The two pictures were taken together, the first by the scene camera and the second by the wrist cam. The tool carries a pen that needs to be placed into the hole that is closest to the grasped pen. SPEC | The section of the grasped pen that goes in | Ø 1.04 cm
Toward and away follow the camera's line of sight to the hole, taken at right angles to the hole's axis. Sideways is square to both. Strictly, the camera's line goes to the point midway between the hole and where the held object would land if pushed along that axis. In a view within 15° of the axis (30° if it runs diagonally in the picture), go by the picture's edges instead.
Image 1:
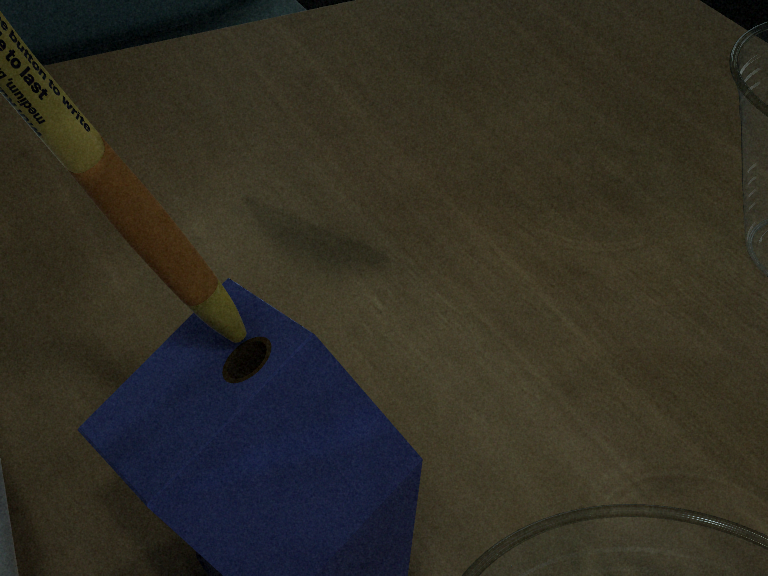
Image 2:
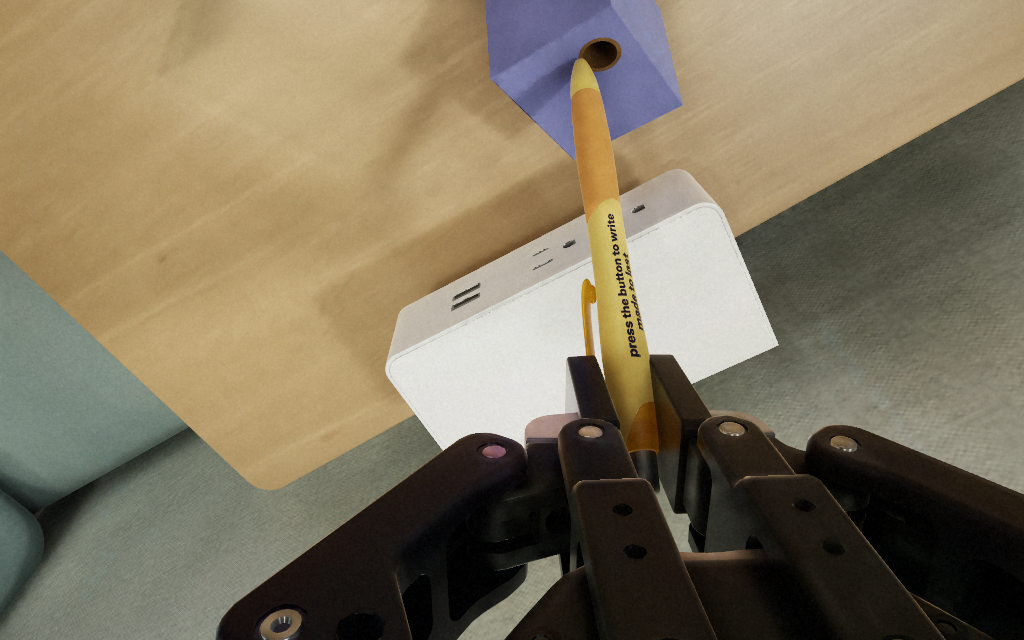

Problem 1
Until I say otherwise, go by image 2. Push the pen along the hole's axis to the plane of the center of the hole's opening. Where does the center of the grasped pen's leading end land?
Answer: [579, 58]
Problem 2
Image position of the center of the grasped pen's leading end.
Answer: [580, 63]
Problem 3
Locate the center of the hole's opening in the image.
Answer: [599, 55]
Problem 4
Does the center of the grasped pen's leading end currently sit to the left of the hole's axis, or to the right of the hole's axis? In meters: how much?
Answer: 0.0065 m left
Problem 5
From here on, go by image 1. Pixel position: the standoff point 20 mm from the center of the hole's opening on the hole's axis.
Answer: [195, 304]
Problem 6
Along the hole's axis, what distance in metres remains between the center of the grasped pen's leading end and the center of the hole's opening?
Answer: 0.0021 m
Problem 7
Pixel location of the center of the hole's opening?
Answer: [246, 359]
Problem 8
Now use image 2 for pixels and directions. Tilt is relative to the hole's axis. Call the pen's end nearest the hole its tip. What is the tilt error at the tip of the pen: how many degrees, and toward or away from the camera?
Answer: 2° away from the camera
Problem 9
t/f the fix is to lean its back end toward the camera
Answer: false
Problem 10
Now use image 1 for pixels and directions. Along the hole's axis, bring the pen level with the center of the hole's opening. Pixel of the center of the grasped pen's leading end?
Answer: [245, 342]
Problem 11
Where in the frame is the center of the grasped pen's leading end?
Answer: [239, 336]
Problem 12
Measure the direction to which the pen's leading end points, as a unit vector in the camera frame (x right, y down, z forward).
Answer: [0.49, 0.67, 0.57]
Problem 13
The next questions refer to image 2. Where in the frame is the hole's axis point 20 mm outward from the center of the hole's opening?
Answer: [607, 101]
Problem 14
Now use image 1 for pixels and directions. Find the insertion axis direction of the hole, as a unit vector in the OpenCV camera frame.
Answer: [0.51, 0.65, 0.56]
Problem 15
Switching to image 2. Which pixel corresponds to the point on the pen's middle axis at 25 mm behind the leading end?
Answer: [589, 120]
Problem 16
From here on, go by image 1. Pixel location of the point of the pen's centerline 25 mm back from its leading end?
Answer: [178, 264]
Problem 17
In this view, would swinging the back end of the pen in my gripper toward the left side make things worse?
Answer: No
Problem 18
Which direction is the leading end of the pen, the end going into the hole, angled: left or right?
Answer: left
